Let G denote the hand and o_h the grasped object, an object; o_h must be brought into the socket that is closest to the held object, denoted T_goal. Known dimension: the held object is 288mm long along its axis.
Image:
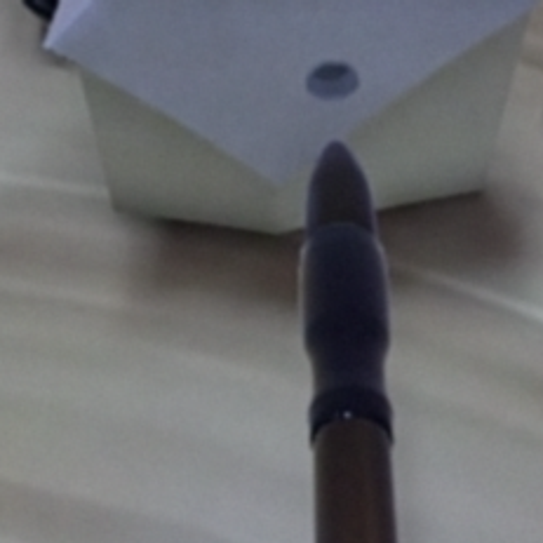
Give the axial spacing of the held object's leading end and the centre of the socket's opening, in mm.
31.4 mm
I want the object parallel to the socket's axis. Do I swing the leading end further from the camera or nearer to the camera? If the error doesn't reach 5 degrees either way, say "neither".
neither
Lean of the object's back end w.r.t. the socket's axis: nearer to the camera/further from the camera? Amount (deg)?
Nearer, 1 degree
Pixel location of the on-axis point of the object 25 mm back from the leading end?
(340, 215)
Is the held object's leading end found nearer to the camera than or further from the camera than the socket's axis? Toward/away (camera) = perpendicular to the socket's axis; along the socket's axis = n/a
Nearer
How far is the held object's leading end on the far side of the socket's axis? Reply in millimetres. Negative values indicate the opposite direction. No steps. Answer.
-2.9
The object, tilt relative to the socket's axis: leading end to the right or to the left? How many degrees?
Right, 2 degrees
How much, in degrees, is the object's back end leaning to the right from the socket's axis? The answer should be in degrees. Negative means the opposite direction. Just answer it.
-2
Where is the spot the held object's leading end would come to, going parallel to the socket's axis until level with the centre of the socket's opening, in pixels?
(322, 67)
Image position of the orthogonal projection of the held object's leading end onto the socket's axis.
(345, 155)
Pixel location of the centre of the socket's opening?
(332, 80)
